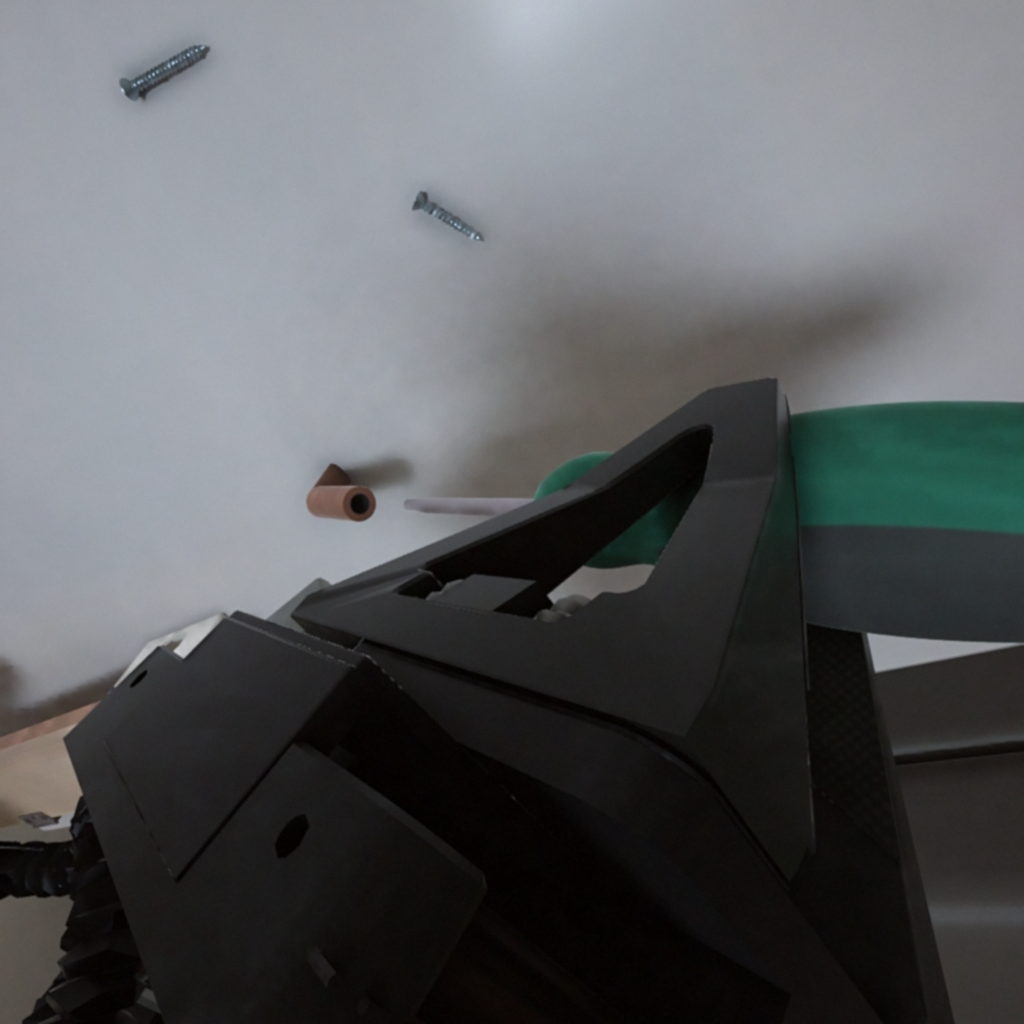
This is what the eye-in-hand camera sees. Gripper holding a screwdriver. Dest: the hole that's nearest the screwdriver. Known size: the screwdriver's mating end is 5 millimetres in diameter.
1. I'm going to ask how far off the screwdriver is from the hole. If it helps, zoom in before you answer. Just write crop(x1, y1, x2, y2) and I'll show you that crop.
crop(300, 420, 460, 580)
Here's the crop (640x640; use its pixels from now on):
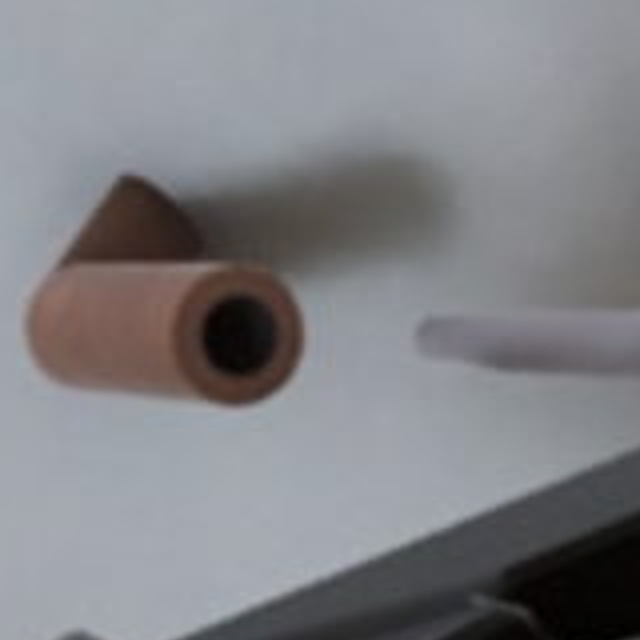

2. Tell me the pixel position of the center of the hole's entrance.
(239, 336)

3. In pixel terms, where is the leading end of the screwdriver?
(417, 338)

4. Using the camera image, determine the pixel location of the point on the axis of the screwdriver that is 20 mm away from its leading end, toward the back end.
(542, 341)

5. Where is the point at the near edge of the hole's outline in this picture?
(201, 334)

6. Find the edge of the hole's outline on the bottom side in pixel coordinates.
(237, 377)

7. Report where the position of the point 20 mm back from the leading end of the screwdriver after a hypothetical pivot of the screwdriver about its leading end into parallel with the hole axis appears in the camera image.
(541, 344)

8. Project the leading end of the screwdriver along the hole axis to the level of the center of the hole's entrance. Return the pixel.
(204, 327)

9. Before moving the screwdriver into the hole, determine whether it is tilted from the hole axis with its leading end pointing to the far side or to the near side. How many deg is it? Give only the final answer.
0°

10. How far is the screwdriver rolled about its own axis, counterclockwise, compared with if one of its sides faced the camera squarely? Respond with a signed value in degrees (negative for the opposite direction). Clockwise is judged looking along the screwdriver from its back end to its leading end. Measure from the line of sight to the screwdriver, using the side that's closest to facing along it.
-3

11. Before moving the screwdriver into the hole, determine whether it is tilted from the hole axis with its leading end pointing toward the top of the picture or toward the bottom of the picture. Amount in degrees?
Down, 1°

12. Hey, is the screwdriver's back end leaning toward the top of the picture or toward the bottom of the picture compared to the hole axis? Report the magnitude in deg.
Up, 1°

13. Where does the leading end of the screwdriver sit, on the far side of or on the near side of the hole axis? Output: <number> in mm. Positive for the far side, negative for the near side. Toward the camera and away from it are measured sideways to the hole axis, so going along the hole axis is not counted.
-3.8
